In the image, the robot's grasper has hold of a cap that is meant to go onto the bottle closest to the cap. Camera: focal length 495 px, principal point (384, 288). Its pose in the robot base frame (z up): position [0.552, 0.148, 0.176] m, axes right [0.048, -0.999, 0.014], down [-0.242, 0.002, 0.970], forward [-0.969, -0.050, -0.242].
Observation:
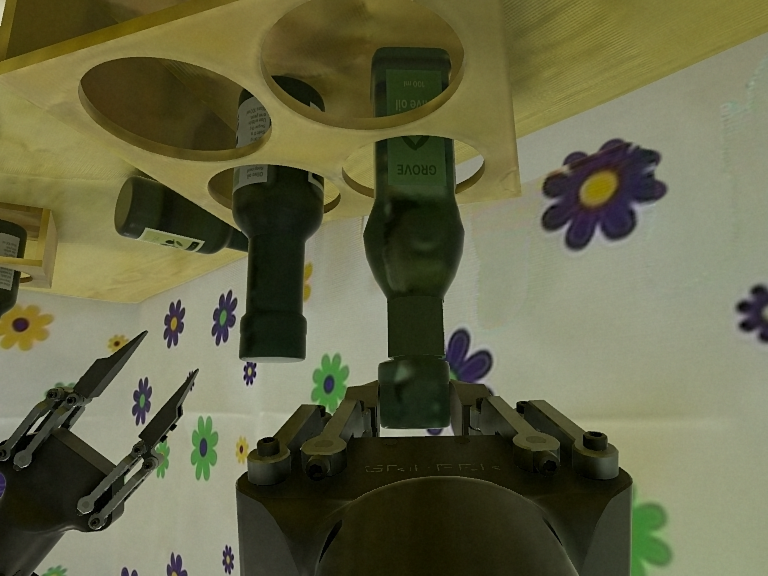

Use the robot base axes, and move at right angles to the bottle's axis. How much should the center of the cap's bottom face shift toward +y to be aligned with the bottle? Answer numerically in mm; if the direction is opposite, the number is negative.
-2

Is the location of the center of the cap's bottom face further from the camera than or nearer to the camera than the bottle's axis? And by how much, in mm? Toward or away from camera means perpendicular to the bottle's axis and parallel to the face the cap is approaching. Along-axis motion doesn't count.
Unclear from this view: probably between 5 mm nearer and 13 mm further. A closer look or another angle would help.

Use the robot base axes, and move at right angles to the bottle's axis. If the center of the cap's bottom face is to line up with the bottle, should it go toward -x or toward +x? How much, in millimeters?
Can't tell exactly from this view: somewhere between 1 mm -x and 11 mm +x. A closer look or another angle would help.

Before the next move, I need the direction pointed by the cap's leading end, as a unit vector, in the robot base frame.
[0.01, 0.00, -1.00]

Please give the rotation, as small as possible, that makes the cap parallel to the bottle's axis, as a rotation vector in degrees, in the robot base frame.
[0, 1, 0]
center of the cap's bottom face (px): (413, 360)
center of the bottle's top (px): (417, 357)
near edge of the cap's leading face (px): (413, 357)
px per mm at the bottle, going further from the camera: 0.2
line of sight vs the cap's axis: 85°
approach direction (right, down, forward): [-0.01, -0.97, 0.24]
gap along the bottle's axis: 1 mm
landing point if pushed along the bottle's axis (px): (413, 358)
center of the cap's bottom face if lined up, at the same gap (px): (417, 360)
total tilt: 1°
